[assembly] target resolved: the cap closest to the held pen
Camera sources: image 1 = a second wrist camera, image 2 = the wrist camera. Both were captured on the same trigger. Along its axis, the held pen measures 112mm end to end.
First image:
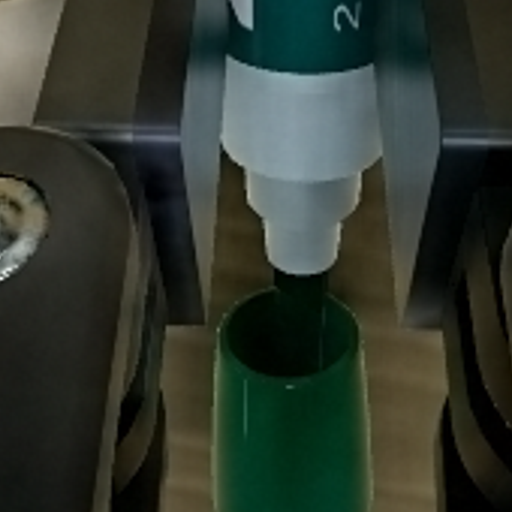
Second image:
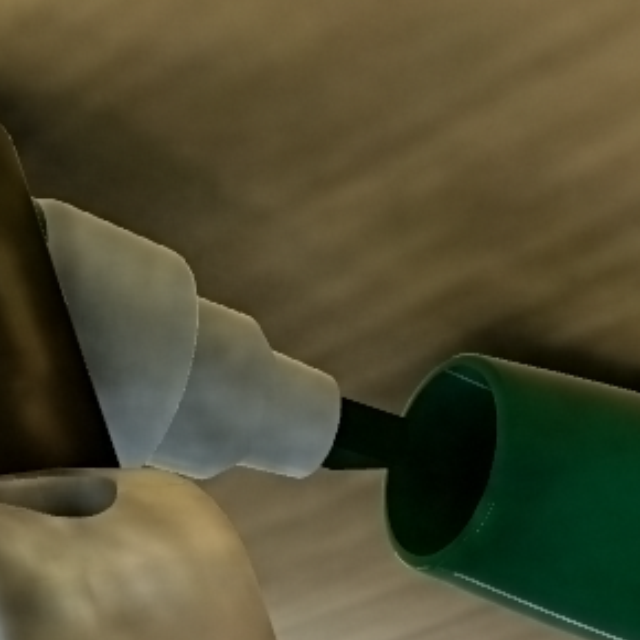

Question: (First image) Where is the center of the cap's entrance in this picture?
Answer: (288, 330)
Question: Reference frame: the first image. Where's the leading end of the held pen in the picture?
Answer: (310, 301)
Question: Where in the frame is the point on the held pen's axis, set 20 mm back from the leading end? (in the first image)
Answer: (314, 132)
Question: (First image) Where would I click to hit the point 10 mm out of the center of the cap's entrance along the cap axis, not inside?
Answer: (287, 253)
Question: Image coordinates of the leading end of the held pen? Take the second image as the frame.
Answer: (394, 447)
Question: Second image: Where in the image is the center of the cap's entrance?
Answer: (440, 459)
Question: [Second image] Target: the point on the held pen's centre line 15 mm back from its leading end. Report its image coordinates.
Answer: (202, 384)
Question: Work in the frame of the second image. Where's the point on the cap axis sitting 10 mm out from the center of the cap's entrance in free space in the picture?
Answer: (316, 419)
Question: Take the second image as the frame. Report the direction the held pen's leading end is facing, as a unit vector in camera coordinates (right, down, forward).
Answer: [0.89, 0.33, 0.32]
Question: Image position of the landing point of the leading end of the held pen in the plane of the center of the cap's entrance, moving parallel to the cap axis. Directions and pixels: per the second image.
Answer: (460, 469)
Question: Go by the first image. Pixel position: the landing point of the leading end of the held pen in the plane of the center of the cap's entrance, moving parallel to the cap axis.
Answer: (311, 342)
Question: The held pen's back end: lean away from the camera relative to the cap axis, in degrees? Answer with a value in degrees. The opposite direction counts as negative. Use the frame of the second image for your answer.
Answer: -2
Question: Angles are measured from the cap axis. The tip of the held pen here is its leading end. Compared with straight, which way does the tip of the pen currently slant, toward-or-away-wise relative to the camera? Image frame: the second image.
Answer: Away from the camera
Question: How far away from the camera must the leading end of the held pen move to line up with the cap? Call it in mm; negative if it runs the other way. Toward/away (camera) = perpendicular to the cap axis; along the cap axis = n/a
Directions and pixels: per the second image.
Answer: +3.0
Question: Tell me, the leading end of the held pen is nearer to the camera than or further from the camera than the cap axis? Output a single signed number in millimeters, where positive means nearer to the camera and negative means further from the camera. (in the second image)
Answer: +3.0
